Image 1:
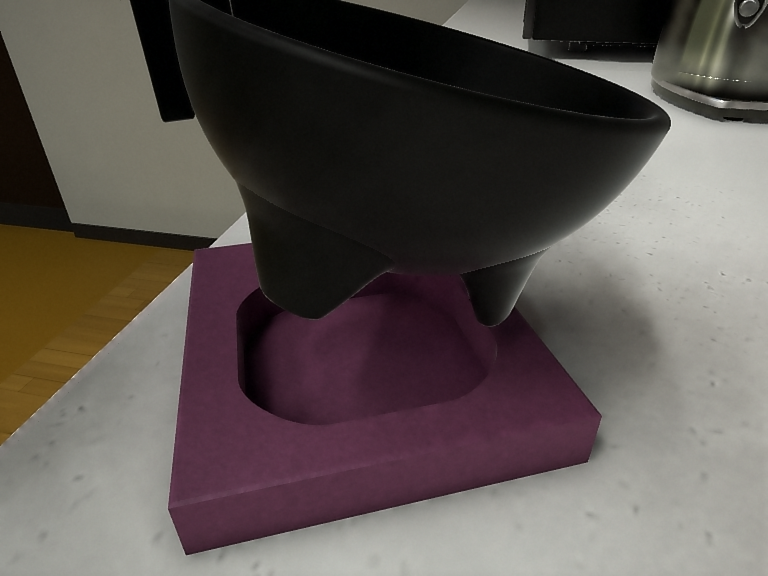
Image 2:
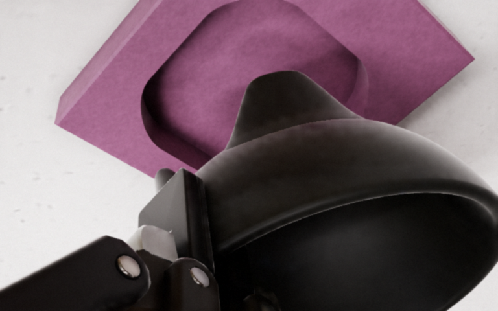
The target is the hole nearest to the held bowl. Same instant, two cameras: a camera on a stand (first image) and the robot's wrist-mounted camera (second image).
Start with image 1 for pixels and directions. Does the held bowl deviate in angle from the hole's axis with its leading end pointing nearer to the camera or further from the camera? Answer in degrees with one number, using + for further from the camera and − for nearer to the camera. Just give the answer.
-1

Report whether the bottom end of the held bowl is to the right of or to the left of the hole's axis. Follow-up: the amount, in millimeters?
5.3 mm right

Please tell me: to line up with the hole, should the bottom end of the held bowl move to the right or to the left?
Left

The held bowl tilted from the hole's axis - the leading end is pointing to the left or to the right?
Left

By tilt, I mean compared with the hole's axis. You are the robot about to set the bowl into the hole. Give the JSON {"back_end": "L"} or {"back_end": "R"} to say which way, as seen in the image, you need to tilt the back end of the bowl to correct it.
{"back_end": "L"}

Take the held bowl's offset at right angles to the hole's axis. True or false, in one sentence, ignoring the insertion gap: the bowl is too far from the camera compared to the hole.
False, it is not too far from the camera.

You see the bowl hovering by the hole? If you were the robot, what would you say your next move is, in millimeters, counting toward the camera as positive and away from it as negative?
-1.5 mm

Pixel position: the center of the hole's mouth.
(360, 325)

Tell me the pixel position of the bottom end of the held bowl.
(374, 254)

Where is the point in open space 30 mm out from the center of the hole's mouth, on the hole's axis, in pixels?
(357, 249)

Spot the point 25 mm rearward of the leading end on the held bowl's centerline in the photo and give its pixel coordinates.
(393, 180)

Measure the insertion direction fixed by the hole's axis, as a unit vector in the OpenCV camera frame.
[0.01, 0.84, 0.55]

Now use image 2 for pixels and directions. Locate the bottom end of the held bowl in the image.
(271, 158)

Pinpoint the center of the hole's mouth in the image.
(256, 105)

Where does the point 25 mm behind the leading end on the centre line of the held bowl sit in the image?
(292, 211)

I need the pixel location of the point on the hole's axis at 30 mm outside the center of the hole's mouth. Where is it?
(267, 150)

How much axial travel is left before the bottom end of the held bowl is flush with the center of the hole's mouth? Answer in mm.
28.7 mm

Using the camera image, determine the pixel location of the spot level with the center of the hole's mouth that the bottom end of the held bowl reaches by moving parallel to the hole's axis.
(261, 115)

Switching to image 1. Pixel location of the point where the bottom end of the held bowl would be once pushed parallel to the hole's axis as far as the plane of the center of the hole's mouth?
(376, 327)
